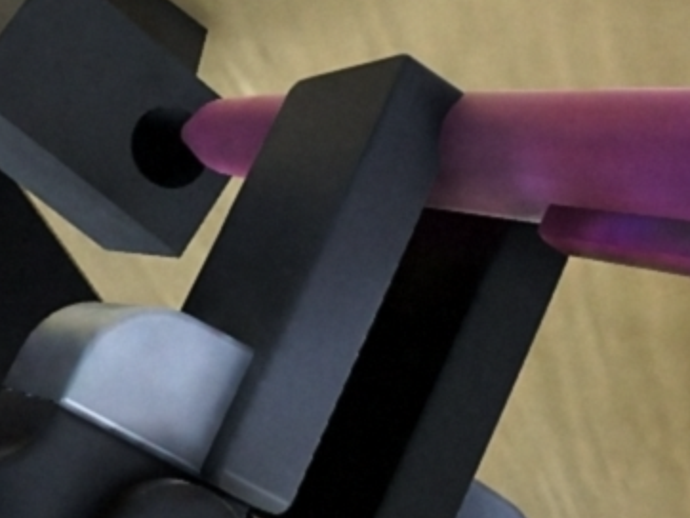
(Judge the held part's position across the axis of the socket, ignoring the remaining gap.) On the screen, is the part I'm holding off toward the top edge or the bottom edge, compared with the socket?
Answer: top
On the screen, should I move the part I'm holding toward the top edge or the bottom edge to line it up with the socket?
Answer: bottom
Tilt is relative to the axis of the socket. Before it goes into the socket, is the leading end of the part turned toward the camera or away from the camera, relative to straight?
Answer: away
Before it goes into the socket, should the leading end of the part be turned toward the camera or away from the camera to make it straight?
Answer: toward
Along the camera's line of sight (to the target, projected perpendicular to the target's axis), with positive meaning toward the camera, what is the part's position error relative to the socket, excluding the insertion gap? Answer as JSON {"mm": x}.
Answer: {"mm": 1.7}
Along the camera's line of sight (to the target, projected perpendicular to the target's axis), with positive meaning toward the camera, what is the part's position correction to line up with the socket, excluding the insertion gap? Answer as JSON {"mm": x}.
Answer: {"mm": -1.7}
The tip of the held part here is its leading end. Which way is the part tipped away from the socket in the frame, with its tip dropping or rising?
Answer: rising
